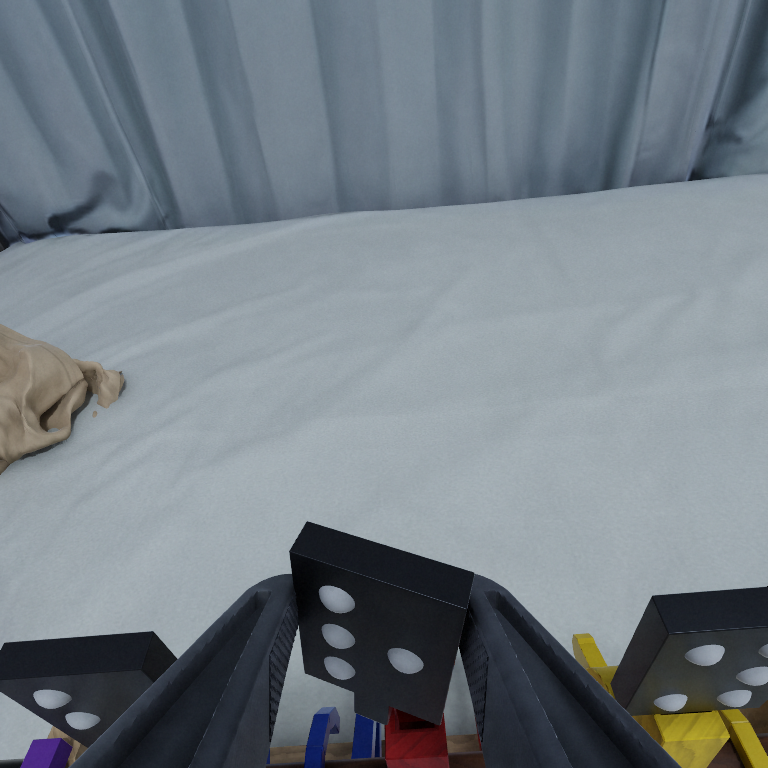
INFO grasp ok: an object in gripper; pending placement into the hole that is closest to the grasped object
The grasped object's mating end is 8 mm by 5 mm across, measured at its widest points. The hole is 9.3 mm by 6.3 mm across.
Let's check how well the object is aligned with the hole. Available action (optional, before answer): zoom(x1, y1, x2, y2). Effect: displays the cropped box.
zoom(290, 578, 480, 768)
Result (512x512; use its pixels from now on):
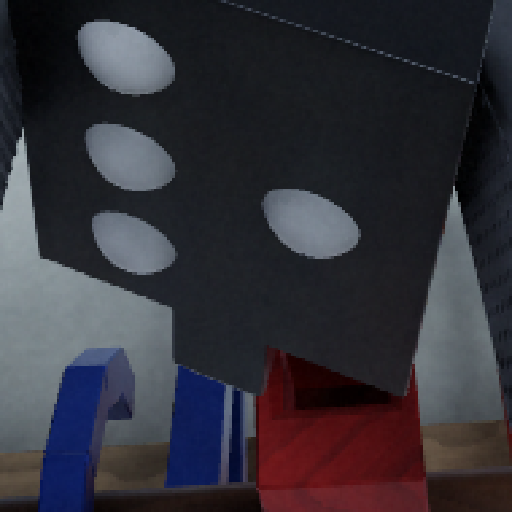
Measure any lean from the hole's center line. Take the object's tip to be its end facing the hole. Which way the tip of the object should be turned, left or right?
It should be turned to the right.
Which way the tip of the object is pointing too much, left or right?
It points too much to the left.
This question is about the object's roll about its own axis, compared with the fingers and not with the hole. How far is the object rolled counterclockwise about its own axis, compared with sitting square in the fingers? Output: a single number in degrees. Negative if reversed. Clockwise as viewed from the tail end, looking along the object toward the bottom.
-19
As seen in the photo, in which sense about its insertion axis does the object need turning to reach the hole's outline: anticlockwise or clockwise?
anticlockwise
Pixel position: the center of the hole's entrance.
(333, 362)
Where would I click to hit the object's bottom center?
(226, 363)
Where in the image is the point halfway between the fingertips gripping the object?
(231, 64)
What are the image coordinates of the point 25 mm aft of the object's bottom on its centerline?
(232, 217)
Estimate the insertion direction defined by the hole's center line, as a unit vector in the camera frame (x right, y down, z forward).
[0.11, 0.80, 0.59]
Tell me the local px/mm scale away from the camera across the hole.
12.7
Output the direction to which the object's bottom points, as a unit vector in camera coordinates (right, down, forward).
[-0.03, 0.81, 0.58]
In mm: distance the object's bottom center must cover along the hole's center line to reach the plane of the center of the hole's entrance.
4.2 mm
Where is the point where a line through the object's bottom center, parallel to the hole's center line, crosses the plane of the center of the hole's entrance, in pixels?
(232, 383)
